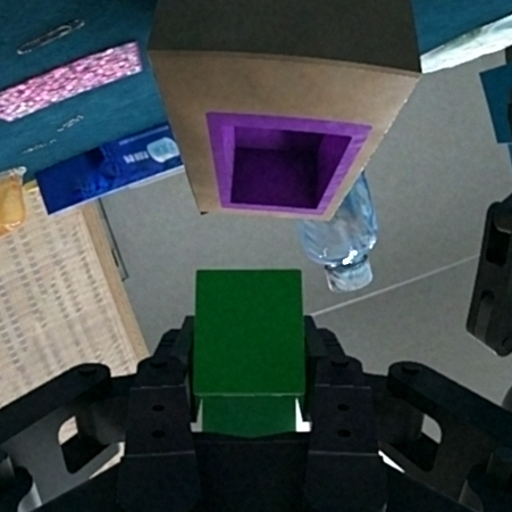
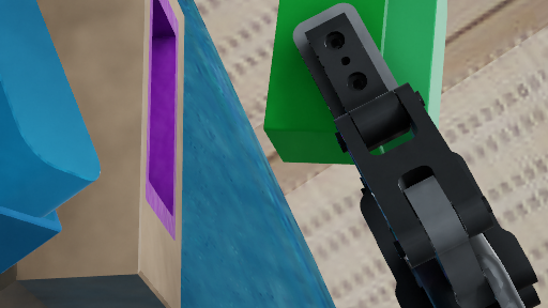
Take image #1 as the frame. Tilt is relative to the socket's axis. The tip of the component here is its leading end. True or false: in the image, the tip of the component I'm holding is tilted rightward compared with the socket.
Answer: False
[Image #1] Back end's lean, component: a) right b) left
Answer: a
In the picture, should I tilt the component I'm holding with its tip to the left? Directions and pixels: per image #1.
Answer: No
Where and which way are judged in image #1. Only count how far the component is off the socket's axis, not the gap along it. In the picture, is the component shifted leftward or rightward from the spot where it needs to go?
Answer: It's shifted leftward.
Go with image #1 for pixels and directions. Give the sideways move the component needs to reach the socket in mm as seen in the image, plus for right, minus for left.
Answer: +8 mm
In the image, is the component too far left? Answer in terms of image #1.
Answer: Yes
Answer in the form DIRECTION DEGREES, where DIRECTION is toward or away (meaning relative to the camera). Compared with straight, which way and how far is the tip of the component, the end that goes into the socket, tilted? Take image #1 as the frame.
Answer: away 7
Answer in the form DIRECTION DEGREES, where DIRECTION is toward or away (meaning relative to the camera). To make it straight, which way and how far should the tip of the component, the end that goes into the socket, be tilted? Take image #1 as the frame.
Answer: toward 7
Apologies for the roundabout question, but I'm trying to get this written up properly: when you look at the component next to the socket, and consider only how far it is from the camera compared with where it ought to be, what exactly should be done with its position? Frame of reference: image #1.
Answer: Move it closer to the camera
